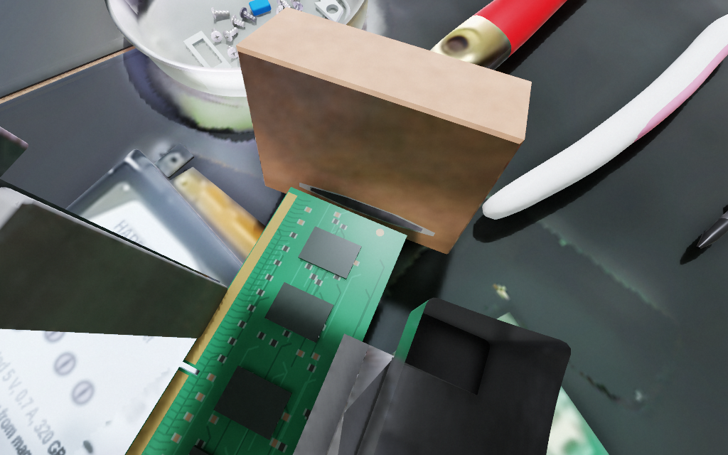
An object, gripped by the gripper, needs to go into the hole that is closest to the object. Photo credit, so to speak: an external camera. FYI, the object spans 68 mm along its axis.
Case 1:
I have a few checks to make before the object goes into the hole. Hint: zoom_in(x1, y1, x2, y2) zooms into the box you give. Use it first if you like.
zoom_in(80, 25, 510, 455)
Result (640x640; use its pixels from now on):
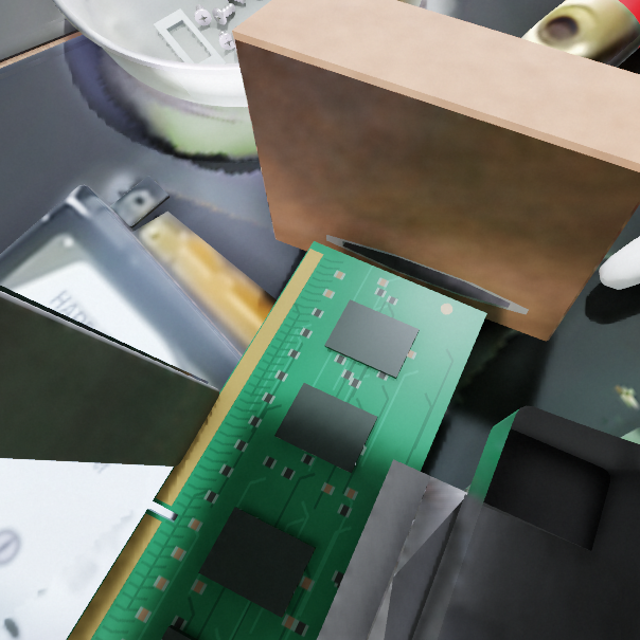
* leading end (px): [398, 277]
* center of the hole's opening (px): [424, 273]
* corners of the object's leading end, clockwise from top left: [313, 240], [487, 313], [486, 315], [314, 244]
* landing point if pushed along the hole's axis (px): [412, 250]

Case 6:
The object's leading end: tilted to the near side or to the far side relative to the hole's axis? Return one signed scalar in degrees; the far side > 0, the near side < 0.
-12

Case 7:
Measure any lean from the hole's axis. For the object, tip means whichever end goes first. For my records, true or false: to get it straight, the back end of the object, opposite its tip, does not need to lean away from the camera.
True

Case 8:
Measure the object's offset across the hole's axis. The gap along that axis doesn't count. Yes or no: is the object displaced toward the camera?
Yes

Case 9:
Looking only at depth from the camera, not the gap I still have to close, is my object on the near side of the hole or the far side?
It's on the near side.
